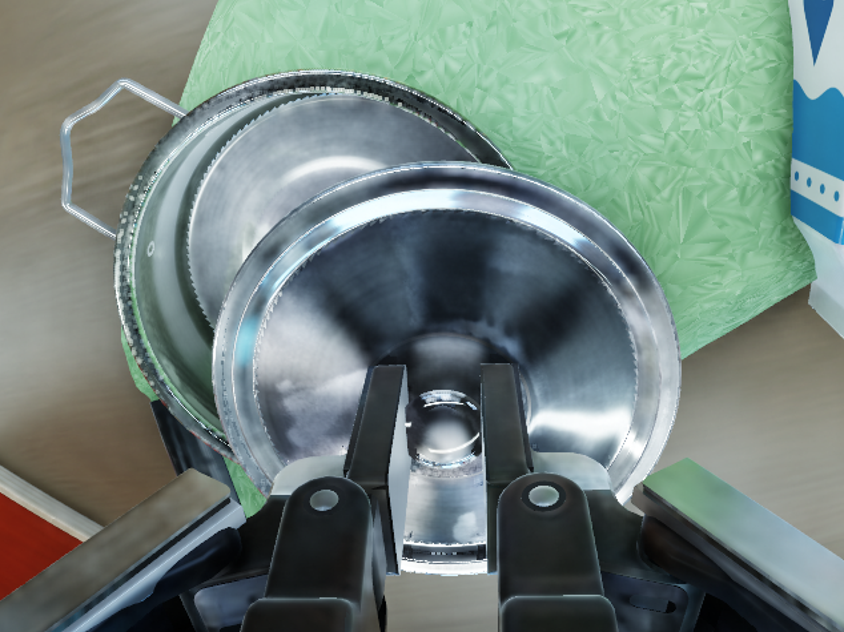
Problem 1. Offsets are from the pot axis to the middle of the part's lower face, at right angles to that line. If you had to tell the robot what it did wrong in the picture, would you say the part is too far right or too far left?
I'd say it's too far right.

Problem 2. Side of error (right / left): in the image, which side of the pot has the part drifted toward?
Right

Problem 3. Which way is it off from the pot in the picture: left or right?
Right

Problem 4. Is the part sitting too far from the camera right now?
Yes

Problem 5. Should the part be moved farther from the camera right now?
No
